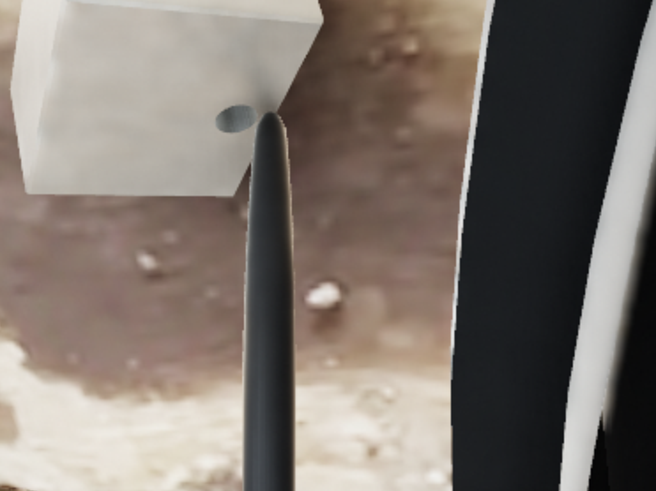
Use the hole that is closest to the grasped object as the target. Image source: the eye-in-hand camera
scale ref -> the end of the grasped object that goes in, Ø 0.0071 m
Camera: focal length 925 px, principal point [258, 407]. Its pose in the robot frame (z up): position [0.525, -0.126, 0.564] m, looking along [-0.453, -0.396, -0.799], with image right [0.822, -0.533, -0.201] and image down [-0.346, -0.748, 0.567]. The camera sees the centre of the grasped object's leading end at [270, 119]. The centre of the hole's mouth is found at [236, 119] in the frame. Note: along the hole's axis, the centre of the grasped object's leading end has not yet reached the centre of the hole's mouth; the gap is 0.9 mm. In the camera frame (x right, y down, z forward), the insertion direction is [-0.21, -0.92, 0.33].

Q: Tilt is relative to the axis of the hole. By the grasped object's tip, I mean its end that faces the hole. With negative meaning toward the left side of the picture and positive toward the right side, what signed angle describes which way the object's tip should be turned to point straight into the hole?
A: -10.8°
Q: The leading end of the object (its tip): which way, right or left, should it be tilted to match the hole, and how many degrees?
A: Left, 10.8°
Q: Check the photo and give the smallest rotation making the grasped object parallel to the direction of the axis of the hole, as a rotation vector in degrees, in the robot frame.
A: [15, 4, 3]
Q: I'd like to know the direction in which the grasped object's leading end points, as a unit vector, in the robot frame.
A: [0.09, 0.45, -0.89]
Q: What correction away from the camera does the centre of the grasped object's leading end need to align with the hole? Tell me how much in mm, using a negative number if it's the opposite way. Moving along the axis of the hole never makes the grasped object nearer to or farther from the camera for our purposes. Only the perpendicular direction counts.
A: -1.4
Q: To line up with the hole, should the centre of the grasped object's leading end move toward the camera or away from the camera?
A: Toward
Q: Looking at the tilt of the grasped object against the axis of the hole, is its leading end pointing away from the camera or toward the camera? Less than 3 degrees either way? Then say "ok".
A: Away
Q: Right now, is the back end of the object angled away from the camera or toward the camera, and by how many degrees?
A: Toward the camera, 11.9 degrees
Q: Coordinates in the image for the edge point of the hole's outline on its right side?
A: [257, 113]
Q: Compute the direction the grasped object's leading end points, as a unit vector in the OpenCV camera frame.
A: [0.01, -0.87, 0.49]
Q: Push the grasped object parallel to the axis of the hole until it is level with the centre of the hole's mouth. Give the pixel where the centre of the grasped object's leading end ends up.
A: [269, 115]
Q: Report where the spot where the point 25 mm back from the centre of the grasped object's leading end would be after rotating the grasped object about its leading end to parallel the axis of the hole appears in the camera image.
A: [302, 239]
